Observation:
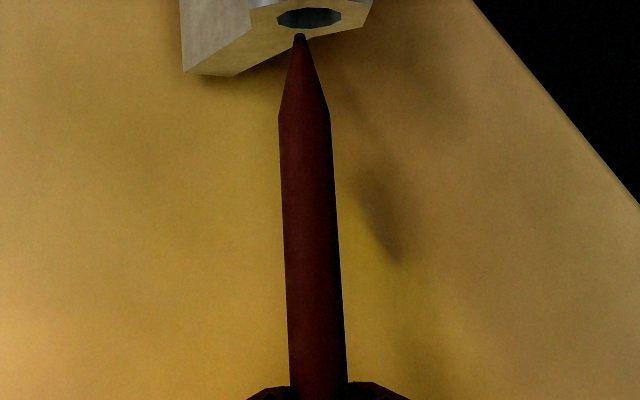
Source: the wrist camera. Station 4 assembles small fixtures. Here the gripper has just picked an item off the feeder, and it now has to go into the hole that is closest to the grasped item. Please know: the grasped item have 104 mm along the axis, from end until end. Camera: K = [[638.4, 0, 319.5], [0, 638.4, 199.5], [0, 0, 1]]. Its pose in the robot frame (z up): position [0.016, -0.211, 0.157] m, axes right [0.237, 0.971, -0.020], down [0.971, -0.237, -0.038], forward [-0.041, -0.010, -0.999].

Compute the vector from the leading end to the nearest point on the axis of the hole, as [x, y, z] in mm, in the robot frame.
[0.4, 2.1, 4.5]
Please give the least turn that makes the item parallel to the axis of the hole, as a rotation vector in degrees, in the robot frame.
[2, 12, 0]
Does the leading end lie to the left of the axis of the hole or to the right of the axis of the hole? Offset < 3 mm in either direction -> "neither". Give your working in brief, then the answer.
Leading end at (299, 35), hole at (309, 18)
Gap along the axis ≈ 1.7 mm
Pushed straight in, it lands at (299, 27)
Its miss has a component of 10.5 px left
Scale that way ≈ 5.33 px/mm
Offset = 10.5 / 5.33 = 2.0 mm
Final answer: neither
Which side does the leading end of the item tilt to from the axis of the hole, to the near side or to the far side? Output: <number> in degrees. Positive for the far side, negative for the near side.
+12
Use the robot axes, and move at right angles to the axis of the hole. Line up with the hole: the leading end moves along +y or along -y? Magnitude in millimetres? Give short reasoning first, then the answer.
Move right ≈ 2.0 mm, along [0.18, 0.98, -0.03]
Move to the far side ≈ -4.5 mm, along [0.00, -0.03, -1.00]
y: 2.0 × 0.98 + -4.5 × -0.03 = 2.1 mm
Final answer: +y, 2.1 mm
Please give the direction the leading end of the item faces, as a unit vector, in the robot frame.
[-0.96, 0.17, -0.21]
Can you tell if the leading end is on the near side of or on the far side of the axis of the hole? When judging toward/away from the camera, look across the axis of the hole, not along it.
far side
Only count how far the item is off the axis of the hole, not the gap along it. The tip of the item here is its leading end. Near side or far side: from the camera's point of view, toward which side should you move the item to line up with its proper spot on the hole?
Near side
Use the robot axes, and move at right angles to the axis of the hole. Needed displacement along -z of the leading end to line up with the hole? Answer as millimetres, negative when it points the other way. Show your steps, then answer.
Move right ≈ 2.0 mm, along [0.18, 0.98, -0.03]
Move to the far side ≈ -4.5 mm, along [0.00, -0.03, -1.00]
z: 2.0 × -0.03 + -4.5 × -1.0 = 4.4 mm
Final answer: -4.4
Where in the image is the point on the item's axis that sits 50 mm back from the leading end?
(314, 298)
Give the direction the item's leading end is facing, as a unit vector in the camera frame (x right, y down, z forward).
[-0.06, -0.97, 0.25]
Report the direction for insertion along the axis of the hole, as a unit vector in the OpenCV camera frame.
[-0.06, -1.00, 0.04]
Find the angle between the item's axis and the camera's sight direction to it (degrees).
61 degrees
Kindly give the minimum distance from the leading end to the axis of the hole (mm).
5.0 mm
